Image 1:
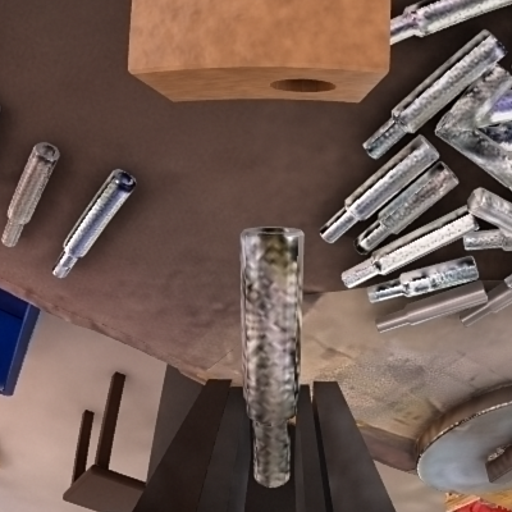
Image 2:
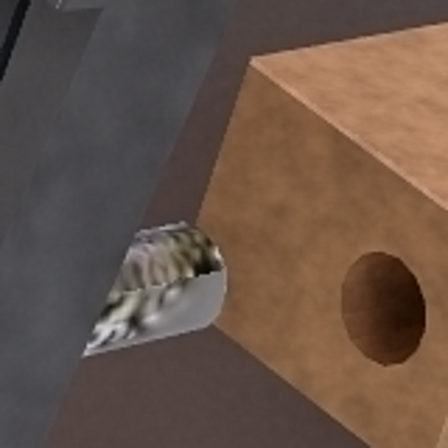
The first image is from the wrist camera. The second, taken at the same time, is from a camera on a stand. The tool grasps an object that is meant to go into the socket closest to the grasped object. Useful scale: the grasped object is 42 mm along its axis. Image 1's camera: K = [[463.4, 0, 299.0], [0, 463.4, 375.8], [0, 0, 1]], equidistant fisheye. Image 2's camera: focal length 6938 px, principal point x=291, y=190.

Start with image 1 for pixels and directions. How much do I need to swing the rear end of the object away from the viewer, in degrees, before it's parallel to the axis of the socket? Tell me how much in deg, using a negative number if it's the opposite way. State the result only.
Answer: -0.8

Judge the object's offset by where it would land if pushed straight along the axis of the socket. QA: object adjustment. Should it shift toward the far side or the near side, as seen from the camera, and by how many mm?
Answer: Far side, 4.7 mm

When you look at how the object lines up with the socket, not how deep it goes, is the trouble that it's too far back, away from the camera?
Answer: No

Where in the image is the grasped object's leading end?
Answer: x=272, y=230

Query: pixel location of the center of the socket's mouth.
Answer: x=303, y=85

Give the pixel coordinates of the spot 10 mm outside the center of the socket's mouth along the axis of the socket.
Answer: x=300, y=150

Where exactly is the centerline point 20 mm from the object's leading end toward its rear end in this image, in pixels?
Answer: x=271, y=362

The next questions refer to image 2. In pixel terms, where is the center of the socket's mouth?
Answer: x=382, y=308

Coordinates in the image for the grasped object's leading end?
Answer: x=190, y=275

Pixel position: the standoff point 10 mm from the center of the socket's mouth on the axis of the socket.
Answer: x=301, y=326

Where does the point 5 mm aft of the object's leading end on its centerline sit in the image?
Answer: x=148, y=285

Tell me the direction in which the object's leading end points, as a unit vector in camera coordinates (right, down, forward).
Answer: [0.68, -0.15, 0.71]

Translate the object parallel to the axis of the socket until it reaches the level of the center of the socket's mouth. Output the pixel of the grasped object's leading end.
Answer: x=369, y=238

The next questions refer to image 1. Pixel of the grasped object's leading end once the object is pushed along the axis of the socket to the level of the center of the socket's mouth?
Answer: x=276, y=78
